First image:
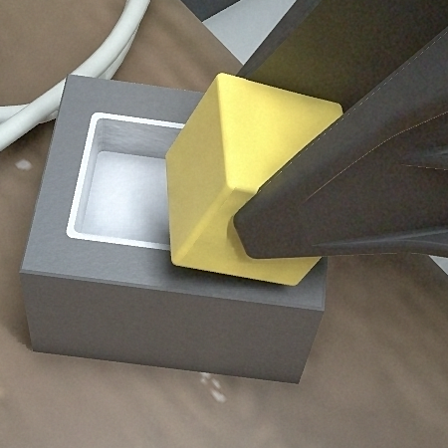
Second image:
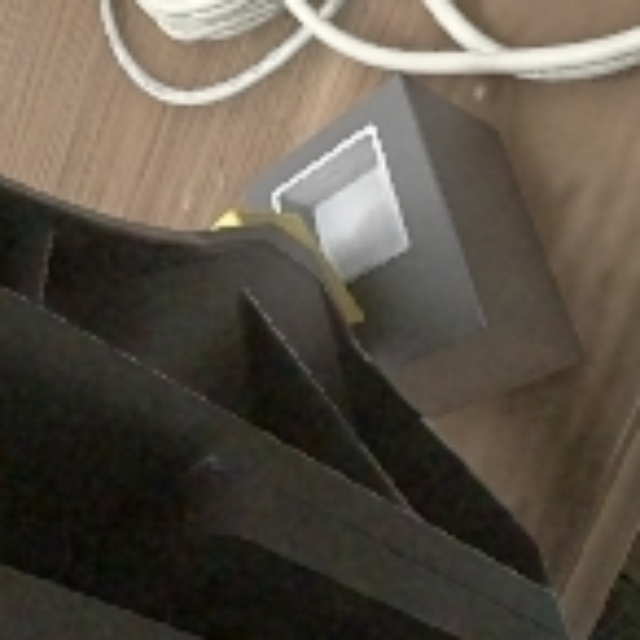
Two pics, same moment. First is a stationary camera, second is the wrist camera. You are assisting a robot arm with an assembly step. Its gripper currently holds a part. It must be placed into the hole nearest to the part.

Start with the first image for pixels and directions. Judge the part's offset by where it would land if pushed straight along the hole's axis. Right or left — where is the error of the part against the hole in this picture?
Right

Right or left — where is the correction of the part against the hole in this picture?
Left

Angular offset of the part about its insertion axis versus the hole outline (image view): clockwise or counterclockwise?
counterclockwise

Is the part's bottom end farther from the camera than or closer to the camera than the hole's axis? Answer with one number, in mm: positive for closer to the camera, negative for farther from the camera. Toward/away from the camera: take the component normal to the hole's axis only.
11.7

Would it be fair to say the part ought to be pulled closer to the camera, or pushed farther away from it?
pushed

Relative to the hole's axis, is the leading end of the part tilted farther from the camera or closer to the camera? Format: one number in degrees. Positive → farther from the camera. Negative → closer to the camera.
-8

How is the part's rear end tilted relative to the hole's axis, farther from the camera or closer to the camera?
Farther

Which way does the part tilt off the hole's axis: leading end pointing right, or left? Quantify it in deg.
Left, 20 degrees

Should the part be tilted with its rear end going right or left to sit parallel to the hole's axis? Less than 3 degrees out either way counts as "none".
Left

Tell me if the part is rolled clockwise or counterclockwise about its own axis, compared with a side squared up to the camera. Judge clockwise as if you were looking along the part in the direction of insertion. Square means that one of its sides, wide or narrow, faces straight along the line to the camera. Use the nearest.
Counterclockwise
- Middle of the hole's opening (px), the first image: (154, 181)
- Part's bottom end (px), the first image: (229, 221)
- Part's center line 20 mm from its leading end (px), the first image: (277, 157)
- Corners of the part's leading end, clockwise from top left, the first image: (163, 154), (281, 180), (296, 289), (169, 266)
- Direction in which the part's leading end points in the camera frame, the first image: [-0.46, 0.58, 0.67]
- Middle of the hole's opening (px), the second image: (334, 217)
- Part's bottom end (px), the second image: (285, 300)
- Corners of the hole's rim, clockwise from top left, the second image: (276, 195), (369, 130), (403, 244), (300, 303)
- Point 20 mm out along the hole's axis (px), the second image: (265, 191)
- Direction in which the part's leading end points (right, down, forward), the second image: [0.53, -0.03, 0.85]
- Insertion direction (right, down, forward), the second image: [0.74, 0.21, 0.64]
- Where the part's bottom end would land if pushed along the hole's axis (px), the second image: (310, 307)
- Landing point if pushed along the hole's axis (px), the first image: (225, 240)

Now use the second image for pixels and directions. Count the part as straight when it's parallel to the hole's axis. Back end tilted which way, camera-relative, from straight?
Toward the camera.

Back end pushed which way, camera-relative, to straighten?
Away from the camera.
